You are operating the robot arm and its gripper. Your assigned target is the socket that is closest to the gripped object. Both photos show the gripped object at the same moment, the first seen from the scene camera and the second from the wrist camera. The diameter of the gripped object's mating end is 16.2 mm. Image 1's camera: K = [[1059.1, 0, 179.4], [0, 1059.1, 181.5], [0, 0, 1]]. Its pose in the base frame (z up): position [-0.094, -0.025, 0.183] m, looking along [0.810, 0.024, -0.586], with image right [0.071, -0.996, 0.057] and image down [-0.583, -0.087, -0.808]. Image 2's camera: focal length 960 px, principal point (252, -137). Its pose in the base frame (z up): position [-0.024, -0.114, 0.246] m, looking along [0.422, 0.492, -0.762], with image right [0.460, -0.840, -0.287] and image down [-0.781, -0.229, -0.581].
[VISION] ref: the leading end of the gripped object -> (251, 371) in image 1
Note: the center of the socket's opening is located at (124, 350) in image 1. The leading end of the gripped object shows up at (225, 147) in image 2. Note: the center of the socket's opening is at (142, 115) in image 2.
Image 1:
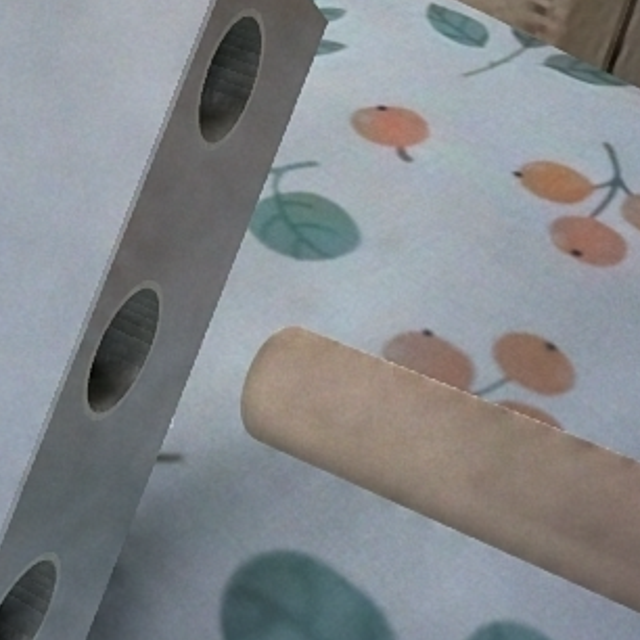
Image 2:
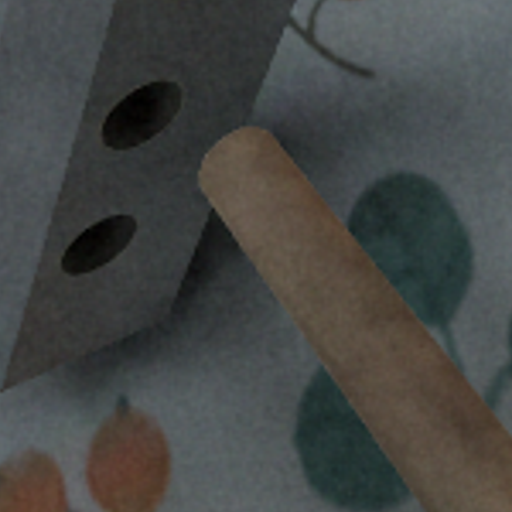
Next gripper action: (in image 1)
Shift the gripped object 4.4 mm toward the bottom of the picture and 8.5 mm nearer to the camera. Then guide it straight in.
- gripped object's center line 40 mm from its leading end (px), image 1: (548, 497)
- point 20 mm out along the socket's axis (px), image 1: (260, 413)
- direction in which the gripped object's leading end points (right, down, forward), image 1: [-0.87, -0.31, 0.38]
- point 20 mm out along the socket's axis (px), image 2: (196, 194)
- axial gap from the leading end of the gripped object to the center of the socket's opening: 14.7 mm
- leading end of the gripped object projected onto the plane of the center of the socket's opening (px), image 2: (185, 92)
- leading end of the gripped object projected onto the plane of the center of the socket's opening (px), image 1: (158, 329)
